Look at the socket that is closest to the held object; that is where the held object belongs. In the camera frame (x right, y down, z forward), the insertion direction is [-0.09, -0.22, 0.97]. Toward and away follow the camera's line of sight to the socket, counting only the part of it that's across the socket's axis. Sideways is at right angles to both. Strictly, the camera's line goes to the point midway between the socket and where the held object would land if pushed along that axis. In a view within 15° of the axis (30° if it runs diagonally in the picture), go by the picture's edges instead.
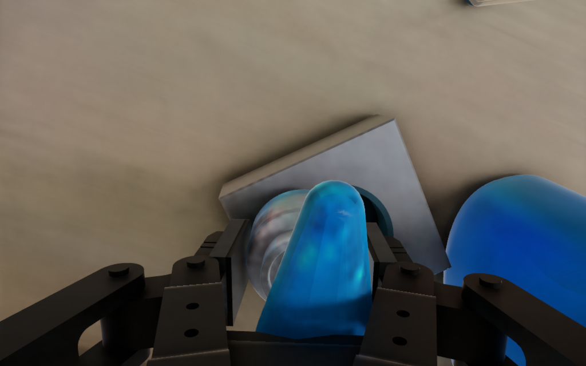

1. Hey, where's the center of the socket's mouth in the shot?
(337, 239)
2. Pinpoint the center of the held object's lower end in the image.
(302, 239)
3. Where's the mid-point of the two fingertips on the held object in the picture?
(303, 251)
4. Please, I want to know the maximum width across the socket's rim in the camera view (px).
103
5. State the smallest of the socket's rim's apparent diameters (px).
96
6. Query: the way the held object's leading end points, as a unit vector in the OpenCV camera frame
[0.04, -0.24, 0.97]
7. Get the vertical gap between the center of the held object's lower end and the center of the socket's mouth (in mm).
5.0
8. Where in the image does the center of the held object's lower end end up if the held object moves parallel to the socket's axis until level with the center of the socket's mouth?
(301, 235)
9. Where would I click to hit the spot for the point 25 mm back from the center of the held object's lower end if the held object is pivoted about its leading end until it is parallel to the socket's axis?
(311, 266)
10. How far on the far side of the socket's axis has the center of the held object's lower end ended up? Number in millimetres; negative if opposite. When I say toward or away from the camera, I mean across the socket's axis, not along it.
-8.0
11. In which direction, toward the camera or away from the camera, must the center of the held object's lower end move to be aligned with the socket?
away
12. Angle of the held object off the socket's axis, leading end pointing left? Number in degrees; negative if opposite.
-7.4
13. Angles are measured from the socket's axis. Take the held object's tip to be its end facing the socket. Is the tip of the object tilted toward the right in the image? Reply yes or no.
yes
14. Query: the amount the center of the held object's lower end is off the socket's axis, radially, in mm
14.8
